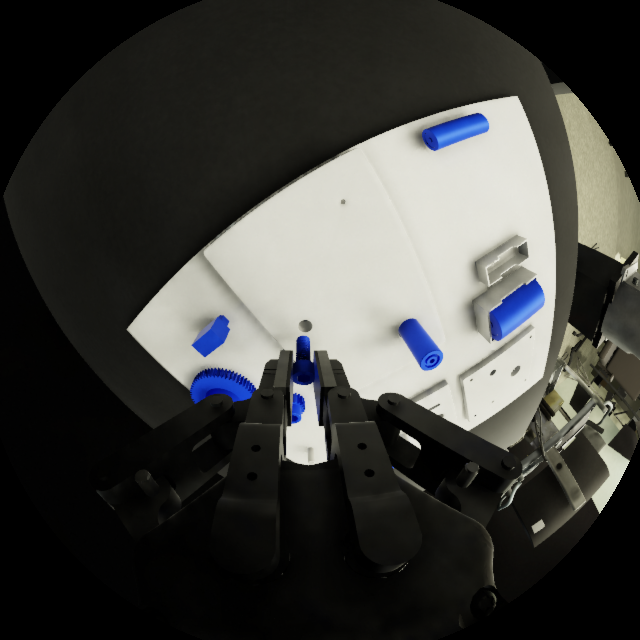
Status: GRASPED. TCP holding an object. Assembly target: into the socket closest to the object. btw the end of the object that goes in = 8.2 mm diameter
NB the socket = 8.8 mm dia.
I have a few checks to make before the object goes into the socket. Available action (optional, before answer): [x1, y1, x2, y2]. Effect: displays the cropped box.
[250, 310, 350, 410]
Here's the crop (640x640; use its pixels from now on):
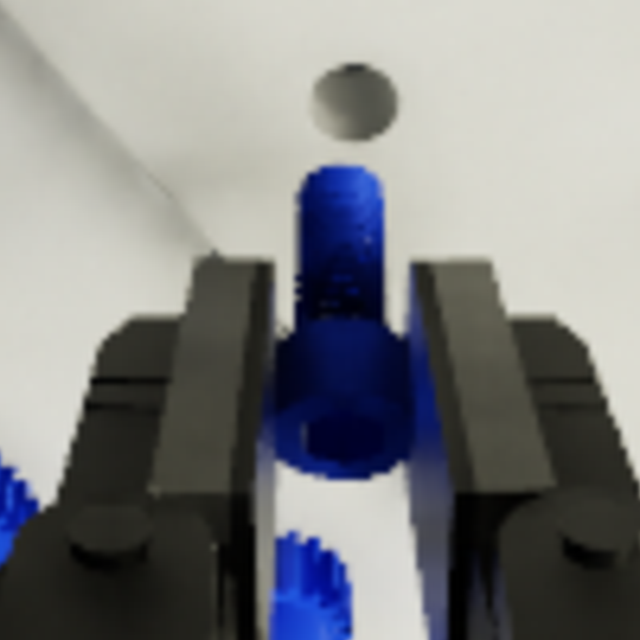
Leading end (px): [340, 193]
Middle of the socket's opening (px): [353, 104]
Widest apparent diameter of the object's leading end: 86 px
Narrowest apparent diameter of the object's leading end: 60 px
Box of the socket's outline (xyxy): [308, 65, 398, 142]
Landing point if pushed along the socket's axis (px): [337, 132]

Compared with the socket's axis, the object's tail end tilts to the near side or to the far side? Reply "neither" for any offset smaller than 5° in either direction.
Far side

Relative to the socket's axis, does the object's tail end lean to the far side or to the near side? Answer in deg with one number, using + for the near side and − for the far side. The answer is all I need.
-10.5

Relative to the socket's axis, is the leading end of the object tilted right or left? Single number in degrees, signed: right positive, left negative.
1.2

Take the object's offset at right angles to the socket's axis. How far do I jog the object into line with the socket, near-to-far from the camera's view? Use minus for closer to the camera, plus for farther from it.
-3 mm

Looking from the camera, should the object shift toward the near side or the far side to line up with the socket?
Near side

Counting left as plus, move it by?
-2 mm

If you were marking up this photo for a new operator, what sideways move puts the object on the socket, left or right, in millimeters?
Right, 2 mm
